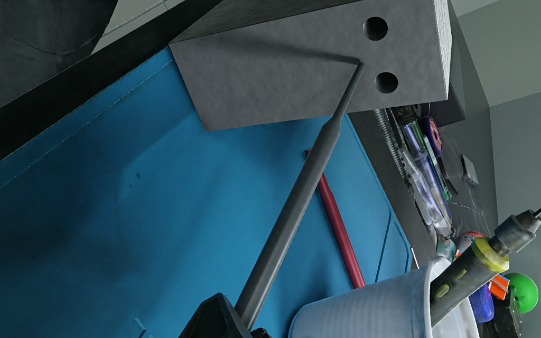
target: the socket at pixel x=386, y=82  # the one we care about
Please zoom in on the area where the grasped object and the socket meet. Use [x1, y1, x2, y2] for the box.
[300, 0, 420, 120]
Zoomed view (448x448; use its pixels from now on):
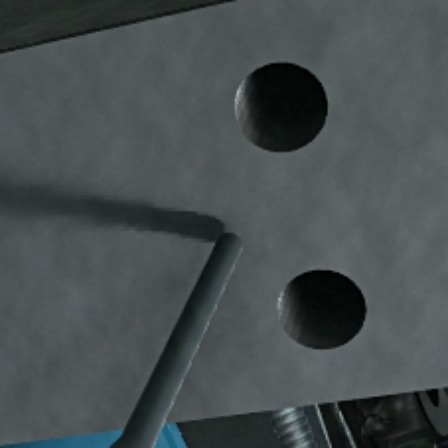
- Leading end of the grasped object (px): (229, 243)
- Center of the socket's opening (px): (321, 310)
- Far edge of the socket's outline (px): (307, 347)
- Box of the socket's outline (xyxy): [277, 269, 366, 349]
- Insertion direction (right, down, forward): [0.31, -0.56, 0.77]
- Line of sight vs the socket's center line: 26 deg
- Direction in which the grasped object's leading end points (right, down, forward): [0.39, -0.72, 0.58]
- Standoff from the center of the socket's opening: 1.7 mm
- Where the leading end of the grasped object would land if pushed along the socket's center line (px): (233, 236)

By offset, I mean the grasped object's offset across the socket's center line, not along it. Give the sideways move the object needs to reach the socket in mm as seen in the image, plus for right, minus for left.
+9.8 mm

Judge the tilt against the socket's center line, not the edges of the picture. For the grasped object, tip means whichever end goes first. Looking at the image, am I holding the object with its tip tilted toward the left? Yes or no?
No

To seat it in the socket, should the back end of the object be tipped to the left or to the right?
right

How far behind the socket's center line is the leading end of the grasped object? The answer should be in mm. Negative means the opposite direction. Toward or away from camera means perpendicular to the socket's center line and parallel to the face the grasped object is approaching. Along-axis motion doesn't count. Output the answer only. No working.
-4.3

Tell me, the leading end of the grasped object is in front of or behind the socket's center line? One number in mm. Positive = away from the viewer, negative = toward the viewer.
-4.3

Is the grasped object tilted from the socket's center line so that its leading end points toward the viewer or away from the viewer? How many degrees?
Toward, 14 deg

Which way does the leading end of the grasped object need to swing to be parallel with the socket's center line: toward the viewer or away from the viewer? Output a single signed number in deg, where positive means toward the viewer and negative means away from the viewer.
-14
